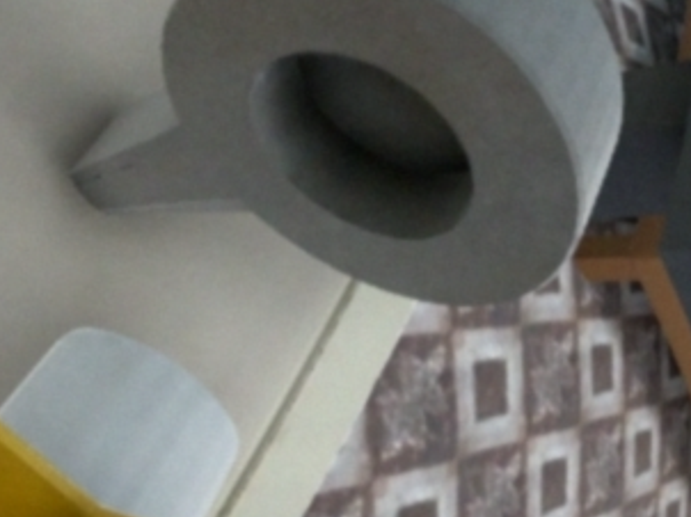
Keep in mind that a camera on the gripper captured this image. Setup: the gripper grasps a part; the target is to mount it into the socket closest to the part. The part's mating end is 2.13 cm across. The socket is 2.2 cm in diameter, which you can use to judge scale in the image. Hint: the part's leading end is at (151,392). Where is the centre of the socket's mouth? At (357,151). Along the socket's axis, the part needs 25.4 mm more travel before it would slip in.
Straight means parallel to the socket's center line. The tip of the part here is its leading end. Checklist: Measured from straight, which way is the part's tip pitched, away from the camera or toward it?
The tip is pitched 5° away from the camera.
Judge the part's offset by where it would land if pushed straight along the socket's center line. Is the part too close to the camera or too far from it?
Too far
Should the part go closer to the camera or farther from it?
Closer
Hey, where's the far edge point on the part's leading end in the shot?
(134,421)
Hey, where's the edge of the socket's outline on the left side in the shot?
(252,83)
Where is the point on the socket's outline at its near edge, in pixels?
(406,83)
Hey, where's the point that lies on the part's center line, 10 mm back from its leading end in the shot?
(95,475)
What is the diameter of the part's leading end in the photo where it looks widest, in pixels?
211 px
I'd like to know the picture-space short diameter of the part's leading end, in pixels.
78 px
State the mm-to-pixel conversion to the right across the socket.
11.4
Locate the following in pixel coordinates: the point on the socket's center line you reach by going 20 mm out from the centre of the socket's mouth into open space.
(249,314)
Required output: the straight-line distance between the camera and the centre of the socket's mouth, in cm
7.4 cm
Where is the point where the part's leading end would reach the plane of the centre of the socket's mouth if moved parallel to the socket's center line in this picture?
(279,207)
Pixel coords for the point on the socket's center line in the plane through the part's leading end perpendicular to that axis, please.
(214,367)
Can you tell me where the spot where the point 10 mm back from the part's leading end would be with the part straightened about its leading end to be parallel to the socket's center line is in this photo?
(93,476)
